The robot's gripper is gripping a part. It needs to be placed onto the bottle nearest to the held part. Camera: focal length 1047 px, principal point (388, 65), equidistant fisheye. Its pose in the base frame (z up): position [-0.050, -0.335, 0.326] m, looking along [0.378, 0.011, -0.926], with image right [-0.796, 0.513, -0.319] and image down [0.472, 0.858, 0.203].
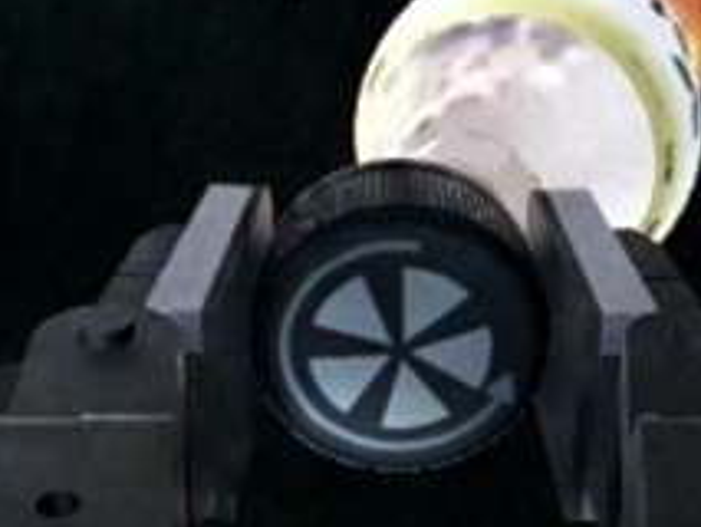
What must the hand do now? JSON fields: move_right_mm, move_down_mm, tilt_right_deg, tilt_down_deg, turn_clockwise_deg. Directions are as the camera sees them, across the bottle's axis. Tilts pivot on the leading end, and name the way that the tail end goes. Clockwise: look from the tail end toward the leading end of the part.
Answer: {"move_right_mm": -2.6, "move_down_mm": 5.2, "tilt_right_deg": -19, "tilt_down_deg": 0, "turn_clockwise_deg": 0}
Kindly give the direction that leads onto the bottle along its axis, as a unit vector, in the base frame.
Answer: [0.00, 0.00, -1.00]
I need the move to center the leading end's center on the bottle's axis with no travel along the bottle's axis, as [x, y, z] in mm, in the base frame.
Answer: [5.0, 3.0, 0.0]
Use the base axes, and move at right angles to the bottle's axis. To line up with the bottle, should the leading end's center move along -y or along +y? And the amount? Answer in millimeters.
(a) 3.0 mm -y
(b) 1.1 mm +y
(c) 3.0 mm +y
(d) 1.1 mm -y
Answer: c
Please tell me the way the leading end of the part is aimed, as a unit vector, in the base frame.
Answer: [0.27, -0.17, -0.95]
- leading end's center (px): (398, 286)
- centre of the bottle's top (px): (443, 238)
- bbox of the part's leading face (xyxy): [262, 157, 533, 403]
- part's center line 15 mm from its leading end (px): (399, 346)
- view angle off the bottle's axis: 26 degrees
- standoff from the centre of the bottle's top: 28.8 mm
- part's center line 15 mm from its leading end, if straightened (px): (352, 342)
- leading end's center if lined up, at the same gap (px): (377, 323)
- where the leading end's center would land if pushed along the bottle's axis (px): (461, 206)
